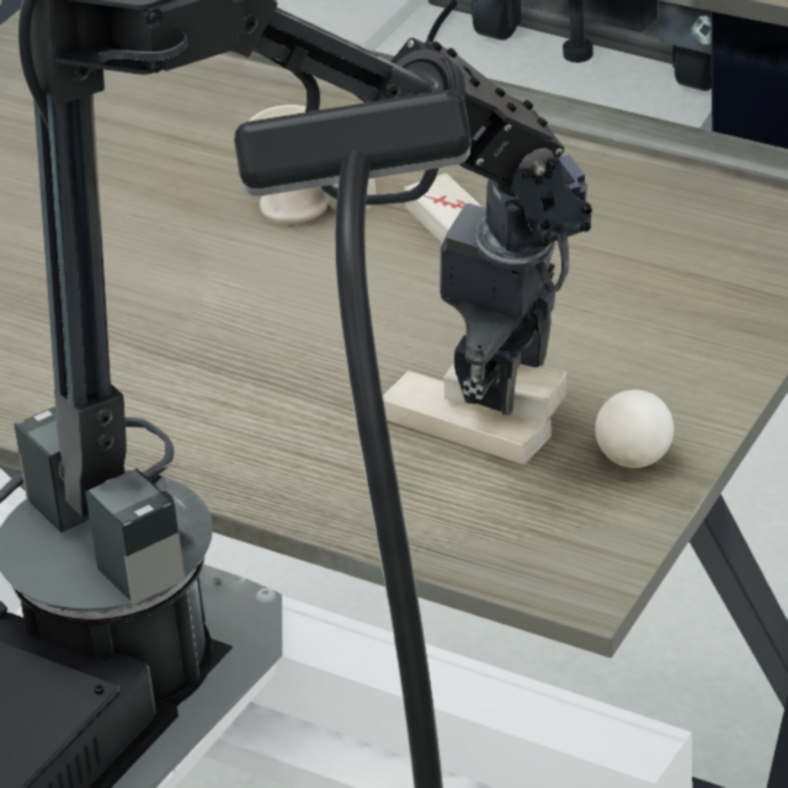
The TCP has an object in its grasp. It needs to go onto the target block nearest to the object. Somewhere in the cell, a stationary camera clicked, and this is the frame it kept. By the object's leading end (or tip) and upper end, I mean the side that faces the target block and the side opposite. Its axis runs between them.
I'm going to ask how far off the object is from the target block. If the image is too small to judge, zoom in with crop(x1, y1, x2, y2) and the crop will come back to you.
crop(310, 170, 760, 620)
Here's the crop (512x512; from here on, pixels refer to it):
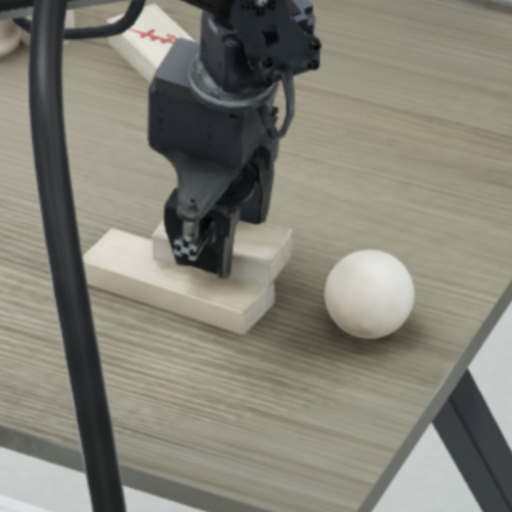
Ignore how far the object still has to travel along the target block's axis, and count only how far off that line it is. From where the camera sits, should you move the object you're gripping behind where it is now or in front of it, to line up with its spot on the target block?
In front
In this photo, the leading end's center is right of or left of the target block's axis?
Right
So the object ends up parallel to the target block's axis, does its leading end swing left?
No
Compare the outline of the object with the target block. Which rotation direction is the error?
Counterclockwise
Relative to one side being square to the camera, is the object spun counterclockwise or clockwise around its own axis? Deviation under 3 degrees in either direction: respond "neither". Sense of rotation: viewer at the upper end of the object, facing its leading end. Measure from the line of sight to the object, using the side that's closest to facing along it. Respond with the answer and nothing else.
Clockwise
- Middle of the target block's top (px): (175, 269)
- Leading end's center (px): (222, 257)
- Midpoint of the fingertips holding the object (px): (226, 242)
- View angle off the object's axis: 53 degrees
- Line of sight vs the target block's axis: 53 degrees
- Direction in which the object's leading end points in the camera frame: [0.03, 0.80, 0.60]
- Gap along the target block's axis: 2.1 mm
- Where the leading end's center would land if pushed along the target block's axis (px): (222, 260)
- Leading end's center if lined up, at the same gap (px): (175, 265)
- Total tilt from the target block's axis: 2 degrees
